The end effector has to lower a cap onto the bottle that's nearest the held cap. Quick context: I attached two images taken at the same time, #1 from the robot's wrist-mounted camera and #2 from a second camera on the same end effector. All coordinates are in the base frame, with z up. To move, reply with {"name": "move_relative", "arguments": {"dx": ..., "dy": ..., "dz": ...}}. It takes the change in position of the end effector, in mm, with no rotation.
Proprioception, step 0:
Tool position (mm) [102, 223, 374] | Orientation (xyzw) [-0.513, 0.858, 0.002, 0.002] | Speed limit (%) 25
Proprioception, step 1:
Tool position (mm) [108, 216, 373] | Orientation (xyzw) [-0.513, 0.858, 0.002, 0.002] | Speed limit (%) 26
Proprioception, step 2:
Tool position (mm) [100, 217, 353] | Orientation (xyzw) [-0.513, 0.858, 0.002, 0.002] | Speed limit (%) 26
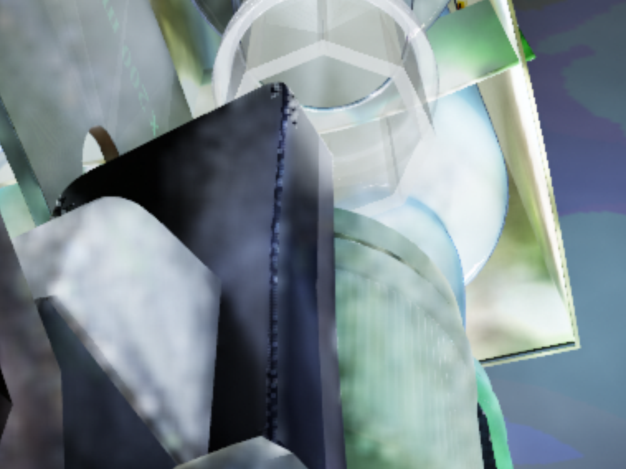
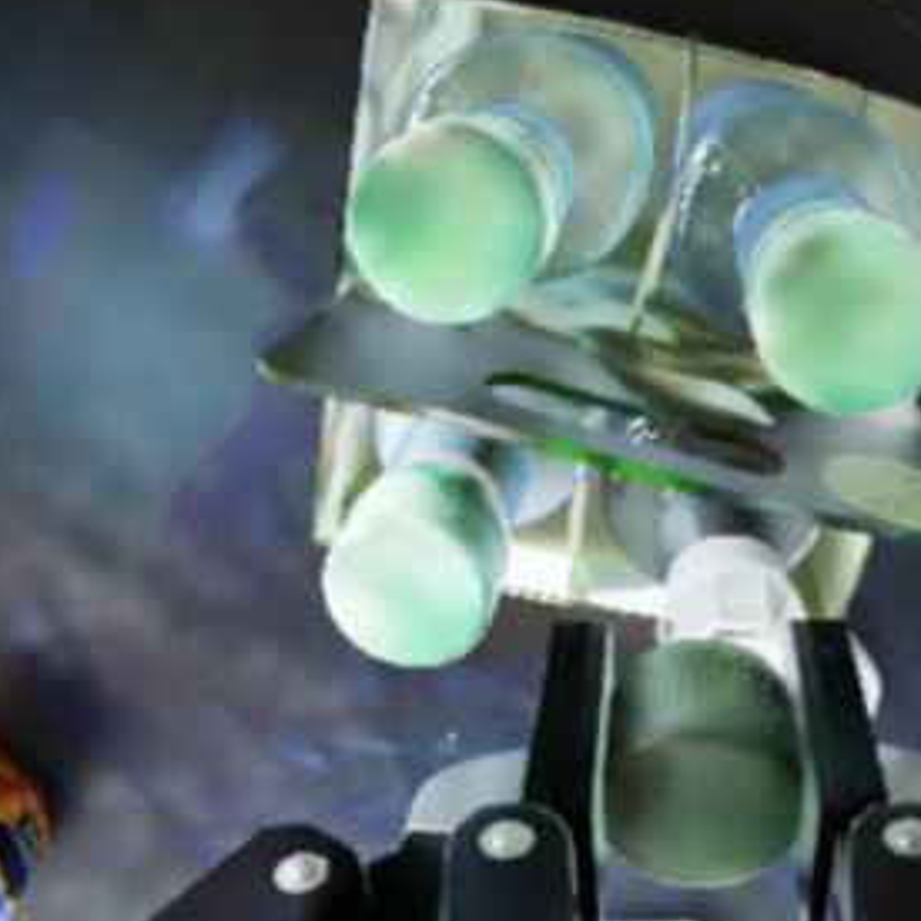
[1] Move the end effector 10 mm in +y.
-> {"name": "move_relative", "arguments": {"dx": 0, "dy": 10, "dz": 0}}
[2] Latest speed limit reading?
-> 26%
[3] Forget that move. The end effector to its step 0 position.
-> {"name": "move_relative", "arguments": {"dx": 2, "dy": 6, "dz": 21}}
